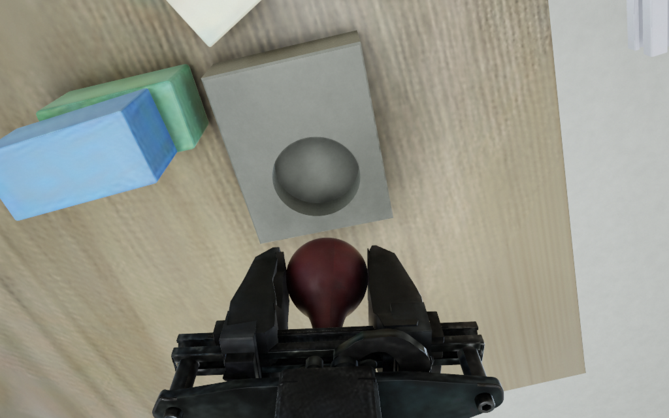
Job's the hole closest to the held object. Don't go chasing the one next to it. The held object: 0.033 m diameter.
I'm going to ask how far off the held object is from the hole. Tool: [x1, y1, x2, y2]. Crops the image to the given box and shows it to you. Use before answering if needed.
[220, 70, 530, 380]
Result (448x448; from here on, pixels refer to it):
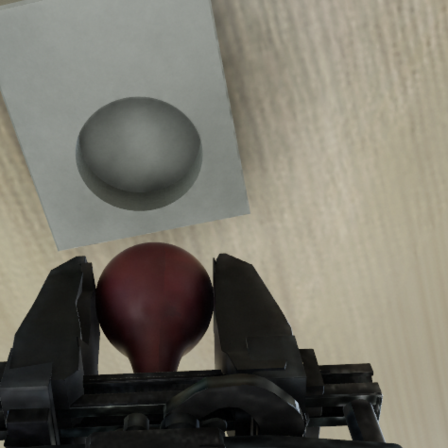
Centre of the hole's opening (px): (139, 156)
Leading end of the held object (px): (154, 278)
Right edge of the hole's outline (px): (202, 157)
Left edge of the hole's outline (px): (75, 155)
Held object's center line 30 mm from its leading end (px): (155, 359)
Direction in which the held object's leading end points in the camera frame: [-0.02, -0.59, 0.81]
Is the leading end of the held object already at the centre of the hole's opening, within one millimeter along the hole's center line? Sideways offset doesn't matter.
No
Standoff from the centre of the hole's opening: 27.6 mm
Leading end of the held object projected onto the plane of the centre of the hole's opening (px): (154, 227)
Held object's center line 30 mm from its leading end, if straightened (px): (154, 349)
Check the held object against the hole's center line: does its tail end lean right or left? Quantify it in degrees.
0 deg
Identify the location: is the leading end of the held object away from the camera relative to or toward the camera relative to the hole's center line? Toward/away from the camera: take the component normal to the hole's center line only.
Away
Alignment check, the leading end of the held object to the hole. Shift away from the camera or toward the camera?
Toward
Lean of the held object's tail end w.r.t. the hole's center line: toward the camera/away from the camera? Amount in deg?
Away, 7 deg
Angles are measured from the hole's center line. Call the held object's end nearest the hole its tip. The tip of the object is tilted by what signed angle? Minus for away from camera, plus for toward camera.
+7°
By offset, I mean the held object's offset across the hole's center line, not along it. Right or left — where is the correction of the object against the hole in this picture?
Left
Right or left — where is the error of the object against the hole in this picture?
Right
